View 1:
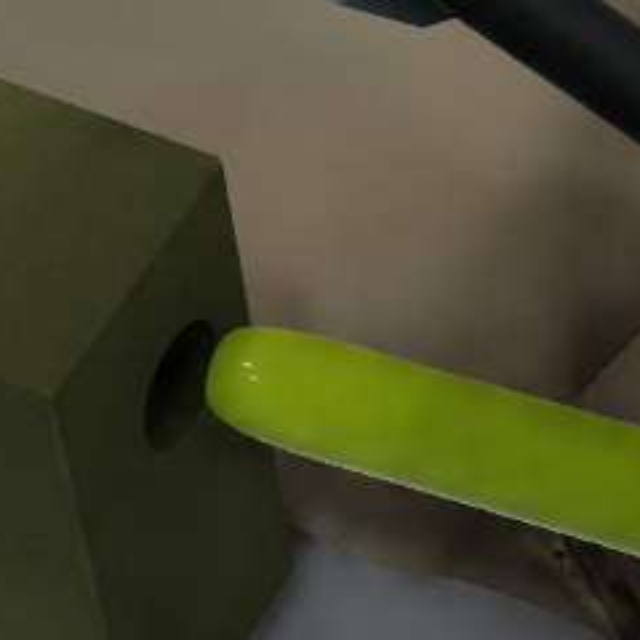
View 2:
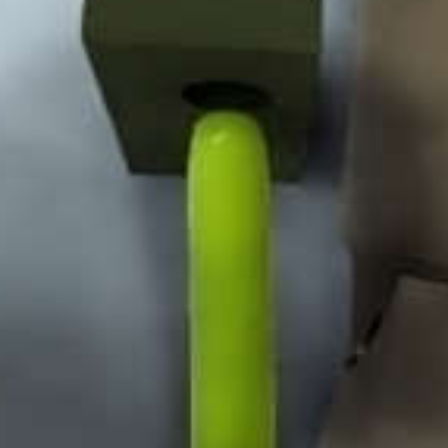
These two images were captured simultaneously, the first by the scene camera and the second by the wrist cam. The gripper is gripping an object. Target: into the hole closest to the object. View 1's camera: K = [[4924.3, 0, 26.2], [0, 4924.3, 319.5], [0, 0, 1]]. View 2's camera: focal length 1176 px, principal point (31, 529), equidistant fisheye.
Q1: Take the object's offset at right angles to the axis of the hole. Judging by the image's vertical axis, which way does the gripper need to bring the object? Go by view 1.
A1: Down
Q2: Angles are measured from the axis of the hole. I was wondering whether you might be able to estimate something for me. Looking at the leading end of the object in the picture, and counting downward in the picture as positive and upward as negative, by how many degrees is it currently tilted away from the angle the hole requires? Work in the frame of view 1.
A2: +4.5°
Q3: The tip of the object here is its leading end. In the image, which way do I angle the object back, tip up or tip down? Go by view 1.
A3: Tip up
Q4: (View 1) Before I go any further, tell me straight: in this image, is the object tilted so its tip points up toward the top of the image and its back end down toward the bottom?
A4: No
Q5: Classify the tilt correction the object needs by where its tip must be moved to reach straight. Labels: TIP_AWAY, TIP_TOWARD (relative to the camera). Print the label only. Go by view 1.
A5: TIP_AWAY
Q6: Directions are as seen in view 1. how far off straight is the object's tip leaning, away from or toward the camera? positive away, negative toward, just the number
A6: -1.9°
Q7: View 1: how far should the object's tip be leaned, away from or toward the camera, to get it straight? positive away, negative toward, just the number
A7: +1.9°
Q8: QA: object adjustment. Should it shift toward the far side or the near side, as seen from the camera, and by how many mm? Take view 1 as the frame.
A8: Far side, 4 mm
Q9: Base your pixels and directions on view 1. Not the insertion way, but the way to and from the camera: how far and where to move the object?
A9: 4 mm farther from the camera
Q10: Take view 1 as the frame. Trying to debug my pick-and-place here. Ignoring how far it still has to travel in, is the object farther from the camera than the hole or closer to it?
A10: Closer
